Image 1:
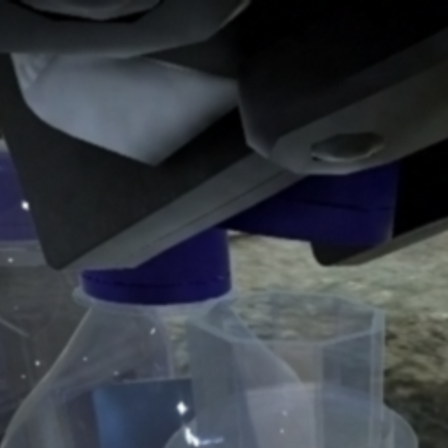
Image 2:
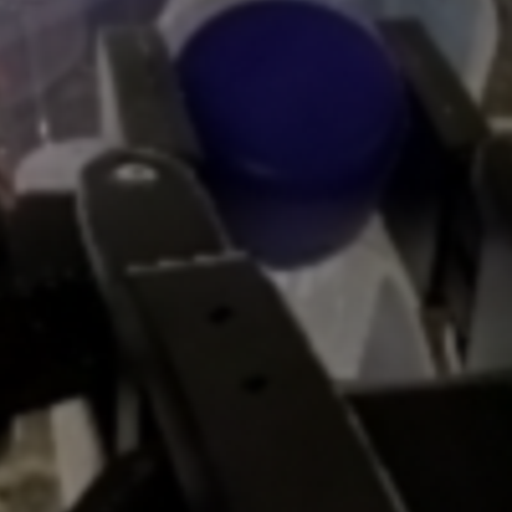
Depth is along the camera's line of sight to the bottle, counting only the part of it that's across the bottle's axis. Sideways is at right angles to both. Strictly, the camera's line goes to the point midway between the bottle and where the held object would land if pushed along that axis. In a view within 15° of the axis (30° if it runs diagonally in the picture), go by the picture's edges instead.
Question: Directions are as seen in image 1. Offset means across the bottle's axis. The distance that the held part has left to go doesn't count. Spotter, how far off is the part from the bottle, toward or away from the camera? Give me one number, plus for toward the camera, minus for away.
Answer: -4.9 mm

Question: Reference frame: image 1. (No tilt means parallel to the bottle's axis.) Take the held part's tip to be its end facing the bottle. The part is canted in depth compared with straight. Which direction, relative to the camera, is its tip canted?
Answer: Toward the camera

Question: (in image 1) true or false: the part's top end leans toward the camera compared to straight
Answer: false

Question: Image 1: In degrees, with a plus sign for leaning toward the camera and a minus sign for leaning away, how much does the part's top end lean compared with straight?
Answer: -2°

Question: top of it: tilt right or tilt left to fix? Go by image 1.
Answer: left

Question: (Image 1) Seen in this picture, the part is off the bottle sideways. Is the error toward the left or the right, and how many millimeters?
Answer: Toward the left, 2.1 mm

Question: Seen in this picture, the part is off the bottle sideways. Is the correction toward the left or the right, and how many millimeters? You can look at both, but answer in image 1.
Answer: Toward the right, 2.1 mm
